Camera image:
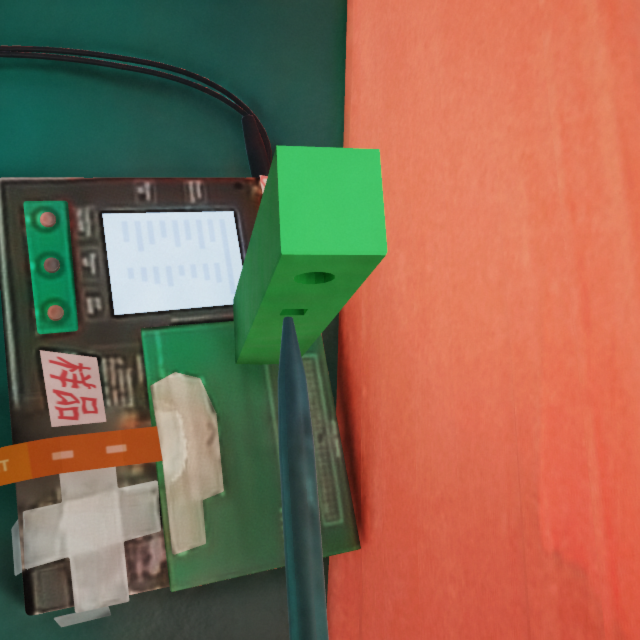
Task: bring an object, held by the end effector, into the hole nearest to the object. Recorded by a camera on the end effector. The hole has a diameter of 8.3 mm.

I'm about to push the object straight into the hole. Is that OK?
No. Tilt the object's rear end 6.0° further from the camera, pivoting on its leading end. Shift the object 5.5 mm to the right and 2.9 mm nearer to the camera. Then slide it straight in.
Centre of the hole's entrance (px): (314, 278)
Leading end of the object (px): (288, 317)
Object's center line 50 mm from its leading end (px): (305, 586)
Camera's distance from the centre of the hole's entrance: 15.0 cm
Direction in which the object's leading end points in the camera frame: [-0.08, -0.94, 0.33]
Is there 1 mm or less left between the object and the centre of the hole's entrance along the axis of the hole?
No
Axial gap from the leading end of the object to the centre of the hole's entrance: 6.9 mm
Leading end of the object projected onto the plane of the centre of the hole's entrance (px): (286, 283)
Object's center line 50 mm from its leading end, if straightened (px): (300, 585)
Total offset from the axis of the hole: 6.2 mm
